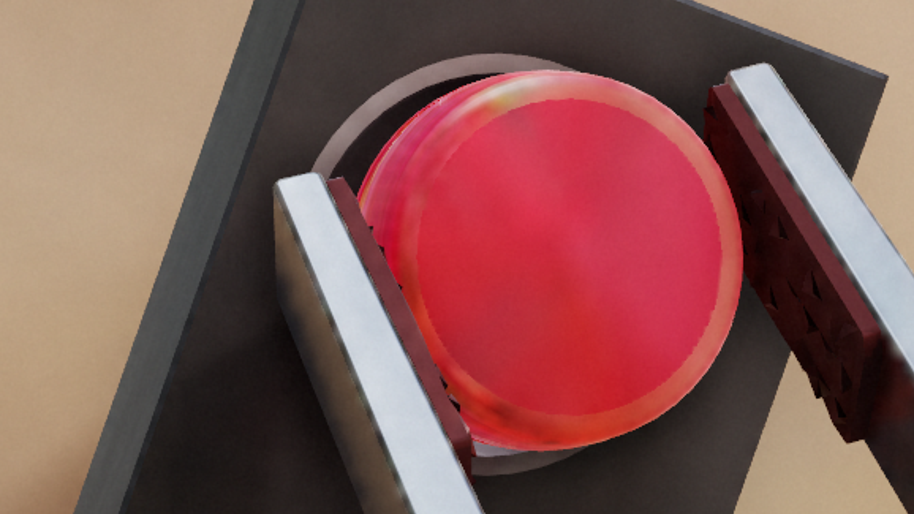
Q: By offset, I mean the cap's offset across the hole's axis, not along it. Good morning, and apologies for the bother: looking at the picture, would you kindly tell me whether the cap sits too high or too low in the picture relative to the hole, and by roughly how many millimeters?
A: Too high, by 1.6 mm

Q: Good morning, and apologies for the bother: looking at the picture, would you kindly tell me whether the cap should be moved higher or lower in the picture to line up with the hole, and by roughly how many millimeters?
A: Lower, by 1.6 mm

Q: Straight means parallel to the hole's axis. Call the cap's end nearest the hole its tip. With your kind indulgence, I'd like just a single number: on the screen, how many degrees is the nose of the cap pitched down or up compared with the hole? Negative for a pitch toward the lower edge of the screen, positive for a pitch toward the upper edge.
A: -7°

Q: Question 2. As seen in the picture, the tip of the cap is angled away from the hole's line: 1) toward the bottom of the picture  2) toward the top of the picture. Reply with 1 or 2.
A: 1

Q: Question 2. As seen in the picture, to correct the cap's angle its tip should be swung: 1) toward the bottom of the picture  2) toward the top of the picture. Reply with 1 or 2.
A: 2

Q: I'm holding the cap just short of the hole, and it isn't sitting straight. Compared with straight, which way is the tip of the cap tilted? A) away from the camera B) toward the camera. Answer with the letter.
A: A

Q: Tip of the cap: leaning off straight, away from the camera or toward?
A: Away

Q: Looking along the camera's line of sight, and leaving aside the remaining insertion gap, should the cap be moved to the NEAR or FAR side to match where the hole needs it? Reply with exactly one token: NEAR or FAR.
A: NEAR
